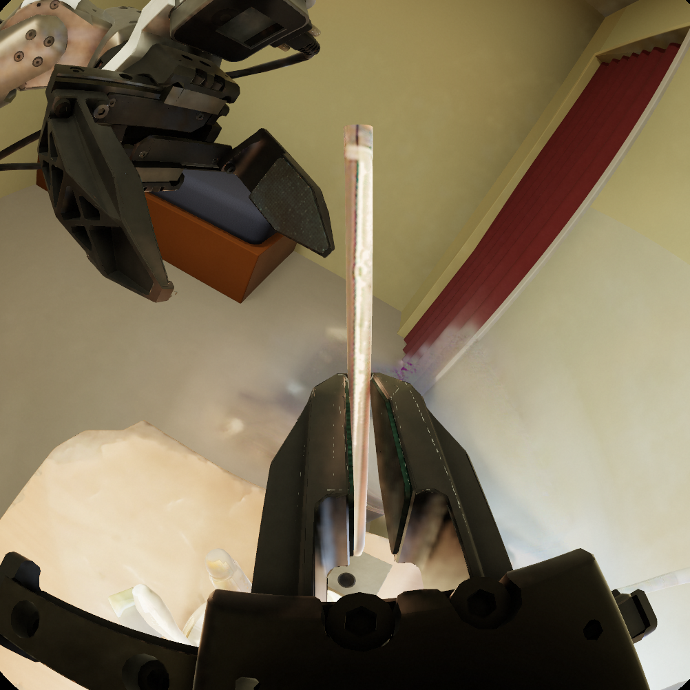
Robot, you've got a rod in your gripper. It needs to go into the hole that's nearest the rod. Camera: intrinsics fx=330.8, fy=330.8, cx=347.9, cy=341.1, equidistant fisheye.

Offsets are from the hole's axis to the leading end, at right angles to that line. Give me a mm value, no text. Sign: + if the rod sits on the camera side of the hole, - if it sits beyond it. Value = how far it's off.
-2.1

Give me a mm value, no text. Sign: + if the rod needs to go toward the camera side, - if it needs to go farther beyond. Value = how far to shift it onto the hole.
2.1

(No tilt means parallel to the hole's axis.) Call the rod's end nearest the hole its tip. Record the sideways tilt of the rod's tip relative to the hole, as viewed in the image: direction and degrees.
Right, 9°
